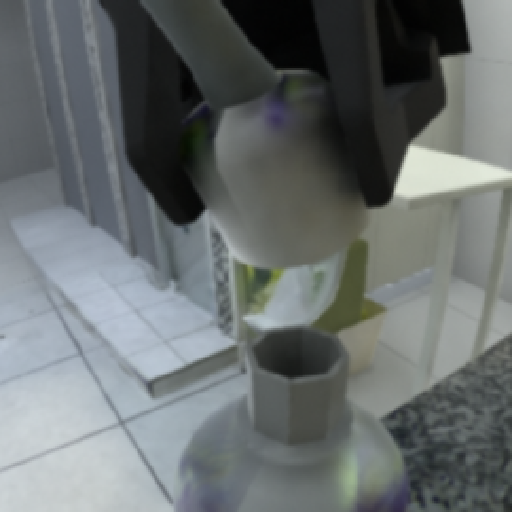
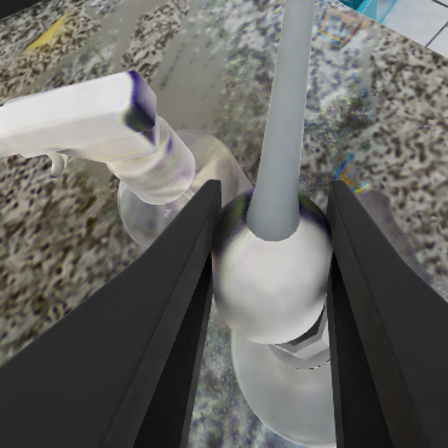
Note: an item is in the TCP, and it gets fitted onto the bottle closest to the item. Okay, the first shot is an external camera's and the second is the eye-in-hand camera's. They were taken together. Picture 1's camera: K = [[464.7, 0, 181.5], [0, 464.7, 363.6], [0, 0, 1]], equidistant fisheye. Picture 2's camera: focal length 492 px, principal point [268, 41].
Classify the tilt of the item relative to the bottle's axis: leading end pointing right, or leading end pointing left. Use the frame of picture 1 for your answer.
Right

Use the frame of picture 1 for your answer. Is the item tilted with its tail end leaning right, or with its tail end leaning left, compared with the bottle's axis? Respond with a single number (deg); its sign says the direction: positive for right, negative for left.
-16

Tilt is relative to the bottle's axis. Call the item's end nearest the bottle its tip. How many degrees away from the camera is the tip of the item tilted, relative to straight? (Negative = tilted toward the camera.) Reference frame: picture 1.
18°

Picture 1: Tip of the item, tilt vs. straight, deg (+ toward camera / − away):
-18°
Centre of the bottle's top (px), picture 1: [296, 351]
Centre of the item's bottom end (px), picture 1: [297, 216]
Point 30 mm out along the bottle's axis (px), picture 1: [295, 193]
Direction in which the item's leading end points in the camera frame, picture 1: [0.44, 0.58, 0.68]
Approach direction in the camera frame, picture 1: [0.12, 0.81, 0.57]
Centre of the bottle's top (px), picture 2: [292, 307]
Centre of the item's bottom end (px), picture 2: [269, 285]
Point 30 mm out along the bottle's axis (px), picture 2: [266, 279]
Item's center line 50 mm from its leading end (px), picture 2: [279, 115]
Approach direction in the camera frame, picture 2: [0.23, 0.62, 0.75]
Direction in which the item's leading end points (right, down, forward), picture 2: [-0.03, 0.85, 0.53]
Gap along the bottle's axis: 26 mm
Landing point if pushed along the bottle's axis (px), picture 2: [291, 309]
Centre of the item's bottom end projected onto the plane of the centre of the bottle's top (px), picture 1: [298, 350]
